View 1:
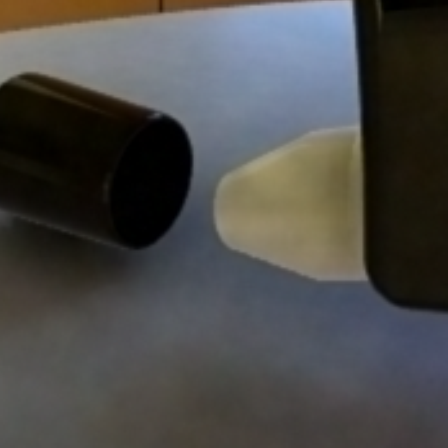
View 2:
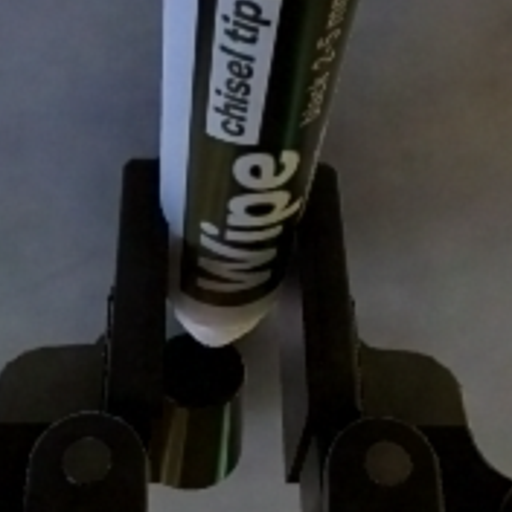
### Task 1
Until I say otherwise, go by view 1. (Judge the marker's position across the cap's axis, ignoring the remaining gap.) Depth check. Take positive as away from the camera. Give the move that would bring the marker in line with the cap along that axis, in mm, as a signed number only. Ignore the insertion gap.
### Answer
+2

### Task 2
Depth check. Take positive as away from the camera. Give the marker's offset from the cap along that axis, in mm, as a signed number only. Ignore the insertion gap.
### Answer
-2

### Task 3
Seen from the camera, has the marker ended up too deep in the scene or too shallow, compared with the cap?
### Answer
Too shallow

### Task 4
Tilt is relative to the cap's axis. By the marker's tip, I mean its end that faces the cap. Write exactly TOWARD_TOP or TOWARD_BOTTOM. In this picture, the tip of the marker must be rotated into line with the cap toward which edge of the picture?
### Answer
TOWARD_TOP

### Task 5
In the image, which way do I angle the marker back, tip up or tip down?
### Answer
Tip up
